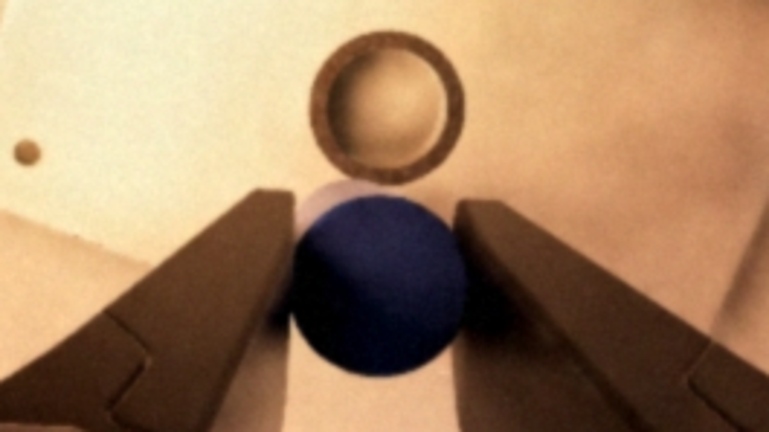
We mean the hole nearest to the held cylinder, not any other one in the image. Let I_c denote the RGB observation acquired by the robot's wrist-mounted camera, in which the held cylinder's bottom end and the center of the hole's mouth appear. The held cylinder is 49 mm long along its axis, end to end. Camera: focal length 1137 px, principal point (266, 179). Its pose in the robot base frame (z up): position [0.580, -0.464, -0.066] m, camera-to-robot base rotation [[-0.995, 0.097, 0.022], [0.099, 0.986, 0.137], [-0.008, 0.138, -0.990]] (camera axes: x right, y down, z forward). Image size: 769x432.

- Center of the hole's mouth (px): (387, 109)
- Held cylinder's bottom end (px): (351, 240)
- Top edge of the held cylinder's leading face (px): (351, 178)
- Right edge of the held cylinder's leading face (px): (413, 240)
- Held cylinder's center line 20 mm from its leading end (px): (360, 254)
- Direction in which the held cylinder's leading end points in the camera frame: [0.02, -0.03, 1.00]
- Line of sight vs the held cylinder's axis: 6°

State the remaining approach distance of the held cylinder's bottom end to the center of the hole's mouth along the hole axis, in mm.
Can't tell exactly when looking along the axis: probably 11 to 28 mm. A side view would settle it.
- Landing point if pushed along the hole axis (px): (344, 219)
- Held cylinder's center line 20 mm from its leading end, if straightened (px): (362, 274)

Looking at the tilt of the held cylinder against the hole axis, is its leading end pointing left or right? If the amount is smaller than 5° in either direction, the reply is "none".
none

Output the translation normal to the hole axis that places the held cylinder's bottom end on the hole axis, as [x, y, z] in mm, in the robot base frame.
[-7.4, -15.2, 0.0]

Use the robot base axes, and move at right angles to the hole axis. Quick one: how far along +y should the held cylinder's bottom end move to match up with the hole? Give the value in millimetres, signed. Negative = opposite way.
-15

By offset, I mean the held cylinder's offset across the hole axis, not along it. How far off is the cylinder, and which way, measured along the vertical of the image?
16 mm toward the bottom

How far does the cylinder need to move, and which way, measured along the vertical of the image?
16 mm toward the top

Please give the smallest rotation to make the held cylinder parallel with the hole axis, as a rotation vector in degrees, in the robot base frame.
[-6, 0, 0]

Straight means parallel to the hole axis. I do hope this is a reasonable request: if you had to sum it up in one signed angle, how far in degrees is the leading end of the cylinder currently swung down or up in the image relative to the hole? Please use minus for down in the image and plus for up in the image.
-6°

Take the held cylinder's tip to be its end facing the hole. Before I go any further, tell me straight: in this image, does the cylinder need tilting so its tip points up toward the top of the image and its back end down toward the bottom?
Yes
